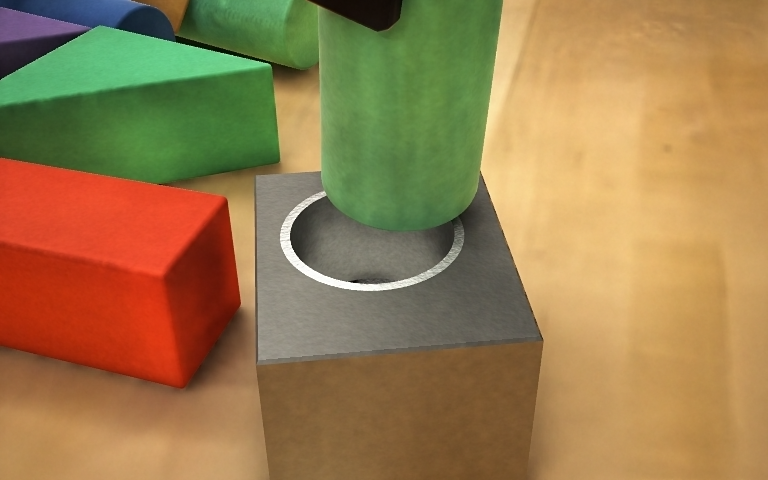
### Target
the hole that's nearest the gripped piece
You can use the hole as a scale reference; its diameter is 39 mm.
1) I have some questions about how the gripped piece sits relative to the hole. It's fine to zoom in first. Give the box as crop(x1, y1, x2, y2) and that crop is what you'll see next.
crop(190, 0, 600, 410)
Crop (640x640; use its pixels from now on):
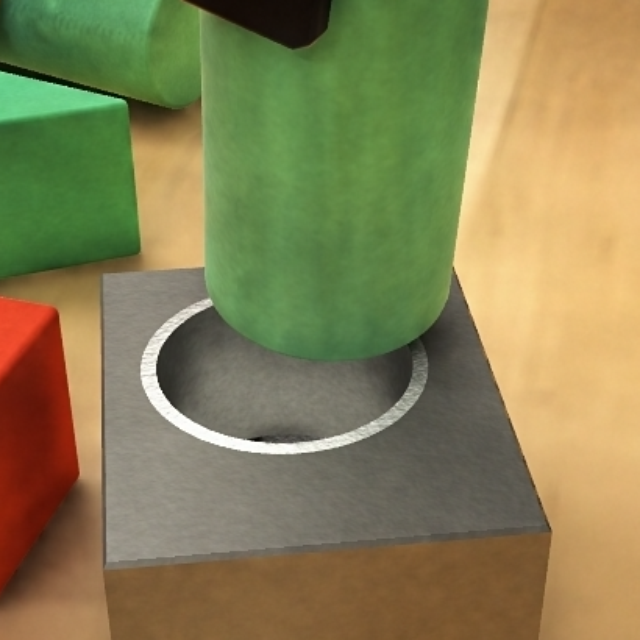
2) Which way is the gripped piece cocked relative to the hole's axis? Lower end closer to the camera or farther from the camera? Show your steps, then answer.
If it were straight, the gripped piece would be seen about 57° from end-on
It's seen about 48° from end-on
Its tail end leans 57 - 48 = 9° closer to the camera, so its lower end points farther from the camera
Answer: Farther
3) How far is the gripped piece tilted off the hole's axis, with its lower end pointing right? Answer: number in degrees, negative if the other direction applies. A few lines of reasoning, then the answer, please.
Lower end at (327, 278)
30 mm back along its center line: (336, 120)
If it were straight, that would be at (328, 103)
The difference has a component of 7.6 px right
At about 7.01 px/mm, that's 7.6 / 7.01 = 1.1 mm
Its tail end leans asin(1.1 / 30) = 2° that way, so its lower end points left
Answer: -2
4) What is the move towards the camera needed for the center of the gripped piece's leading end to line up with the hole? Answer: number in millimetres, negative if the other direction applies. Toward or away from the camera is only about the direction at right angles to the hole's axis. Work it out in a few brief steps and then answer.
Lower end at (327, 278), hole at (284, 362)
Gap along the axis ≈ 7.0 mm
Pushed straight in, it lands at (327, 315)
Its miss has a component of 46.1 px farther from the camera
Scale that way ≈ 3.71 px/mm
Offset = 46.1 / 3.71 = 12.4 mm
Answer: 12.4
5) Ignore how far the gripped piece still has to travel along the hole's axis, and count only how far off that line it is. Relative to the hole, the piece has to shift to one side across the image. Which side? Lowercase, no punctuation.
left
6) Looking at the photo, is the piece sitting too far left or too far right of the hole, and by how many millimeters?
Too far right, 6.7 mm
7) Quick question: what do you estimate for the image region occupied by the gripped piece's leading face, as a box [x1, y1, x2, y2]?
[205, 202, 449, 364]
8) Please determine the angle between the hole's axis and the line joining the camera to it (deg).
54°
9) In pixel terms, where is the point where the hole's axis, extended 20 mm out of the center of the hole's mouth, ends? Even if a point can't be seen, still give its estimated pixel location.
(282, 250)
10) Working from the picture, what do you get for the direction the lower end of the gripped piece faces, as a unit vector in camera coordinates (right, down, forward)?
[-0.03, 0.70, 0.71]
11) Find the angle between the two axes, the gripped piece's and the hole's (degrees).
9°
